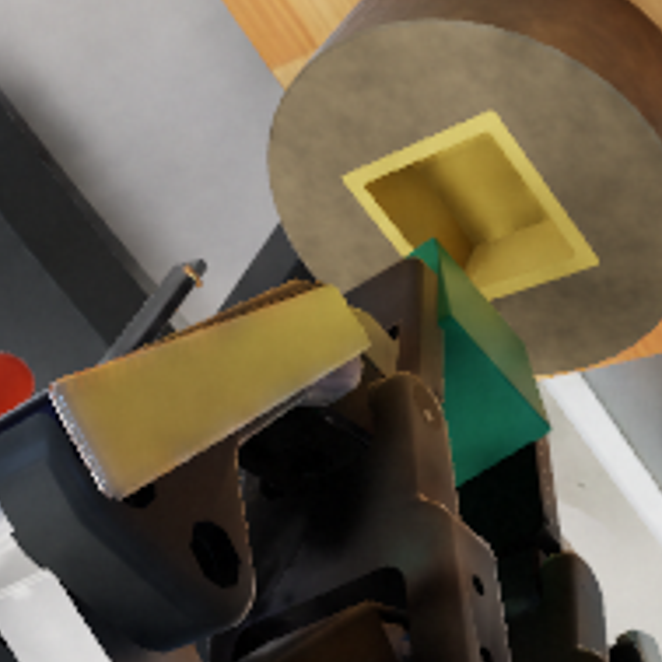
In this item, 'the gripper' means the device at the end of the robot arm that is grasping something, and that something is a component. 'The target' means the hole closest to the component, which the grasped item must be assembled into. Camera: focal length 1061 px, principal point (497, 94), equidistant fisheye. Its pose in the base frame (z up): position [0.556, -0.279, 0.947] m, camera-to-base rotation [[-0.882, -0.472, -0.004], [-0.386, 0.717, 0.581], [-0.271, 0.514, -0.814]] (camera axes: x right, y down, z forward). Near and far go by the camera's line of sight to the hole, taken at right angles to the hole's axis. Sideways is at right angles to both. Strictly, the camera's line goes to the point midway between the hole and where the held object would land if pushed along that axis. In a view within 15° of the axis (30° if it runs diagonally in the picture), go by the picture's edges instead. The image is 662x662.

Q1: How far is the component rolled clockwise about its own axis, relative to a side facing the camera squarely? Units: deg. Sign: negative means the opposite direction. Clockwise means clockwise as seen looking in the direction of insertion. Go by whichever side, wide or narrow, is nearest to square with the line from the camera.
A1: -30

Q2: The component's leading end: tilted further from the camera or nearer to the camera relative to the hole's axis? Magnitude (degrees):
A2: 23° further

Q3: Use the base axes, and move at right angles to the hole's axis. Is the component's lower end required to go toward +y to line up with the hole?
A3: No

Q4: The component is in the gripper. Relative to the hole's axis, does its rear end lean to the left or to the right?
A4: Right

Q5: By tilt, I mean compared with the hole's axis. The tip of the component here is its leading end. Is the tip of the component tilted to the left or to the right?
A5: The tip is tilted to the left.

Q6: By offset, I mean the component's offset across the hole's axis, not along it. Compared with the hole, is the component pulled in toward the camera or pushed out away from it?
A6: Pushed out

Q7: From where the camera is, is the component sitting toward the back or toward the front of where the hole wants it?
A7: back

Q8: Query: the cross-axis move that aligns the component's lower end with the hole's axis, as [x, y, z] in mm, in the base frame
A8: [1.2, -10.2, 0.0]

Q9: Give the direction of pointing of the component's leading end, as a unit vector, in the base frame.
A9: [0.26, 0.39, -0.88]
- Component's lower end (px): (417, 334)
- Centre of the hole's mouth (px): (468, 220)
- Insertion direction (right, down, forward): [0.27, -0.51, 0.81]
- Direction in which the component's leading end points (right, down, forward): [-0.14, -0.30, 0.94]
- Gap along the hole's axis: 23.3 mm
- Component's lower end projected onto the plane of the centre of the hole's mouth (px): (455, 255)
